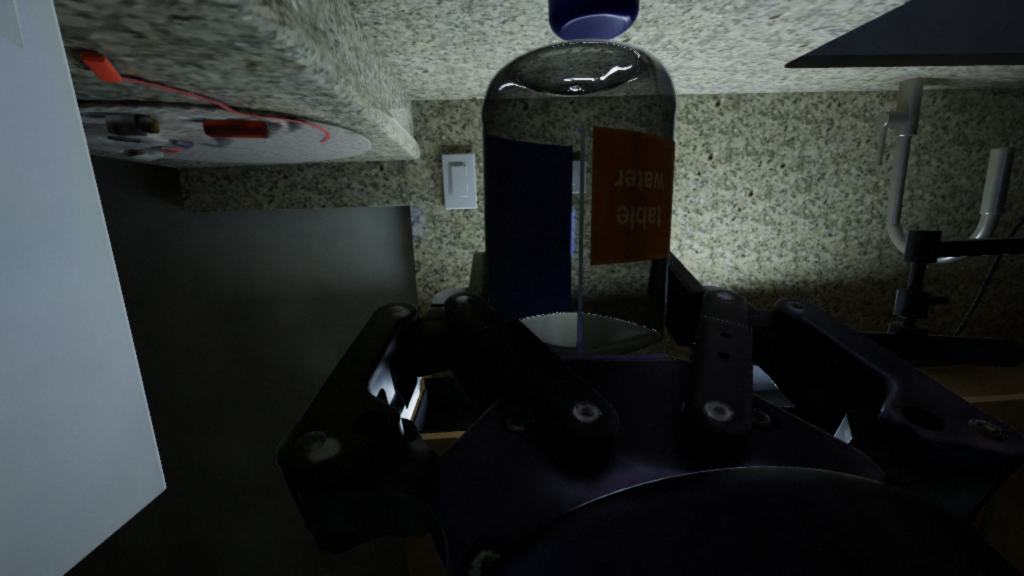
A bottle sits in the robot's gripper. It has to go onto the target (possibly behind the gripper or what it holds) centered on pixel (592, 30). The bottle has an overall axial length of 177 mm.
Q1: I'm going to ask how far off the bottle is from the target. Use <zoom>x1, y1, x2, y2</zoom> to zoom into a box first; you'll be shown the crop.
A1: <zoom>400, 0, 770, 370</zoom>
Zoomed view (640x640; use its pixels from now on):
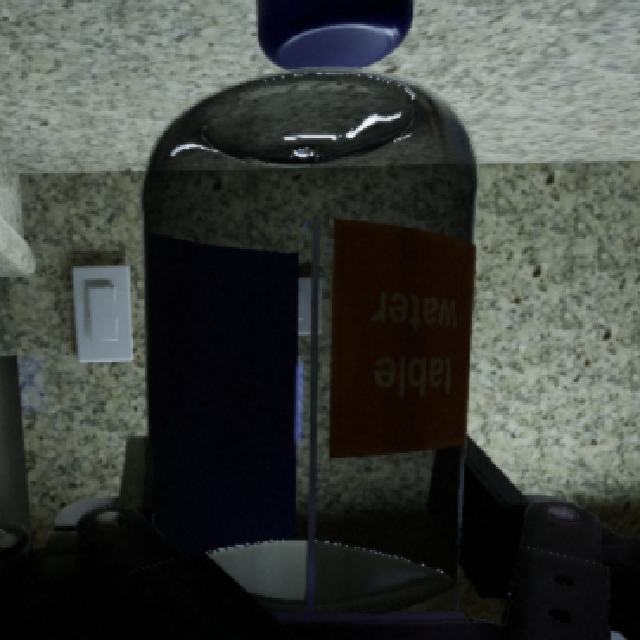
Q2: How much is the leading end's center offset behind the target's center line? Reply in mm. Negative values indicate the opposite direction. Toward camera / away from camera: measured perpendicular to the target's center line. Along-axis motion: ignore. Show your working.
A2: Leading end at (305,121), target at (333,52)
Gap along the axis ≈ 11.7 mm
Pushed straight on, it lands at (305,59)
Its miss has a component of 3.8 px away from the viewer
Scale that way ≈ 2.14 px/mm
Offset = 3.8 / 2.14 = 1.8 mm
Answer: 1.8
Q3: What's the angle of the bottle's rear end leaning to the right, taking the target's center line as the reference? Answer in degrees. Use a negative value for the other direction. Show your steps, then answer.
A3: Leading end at (305,121)
50 mm back along its center line: (301,364)
If it were straight, that would be at (306,364)
The difference has a component of 5.2 px to the left
At about 4.57 px/mm, that's 5.2 / 4.57 = 1.1 mm
Its rear end leans asin(1.1 / 50) = 1° that way, so its leading end points to the right
Answer: -1
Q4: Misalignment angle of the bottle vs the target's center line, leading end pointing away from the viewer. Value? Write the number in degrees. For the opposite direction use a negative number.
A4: 1
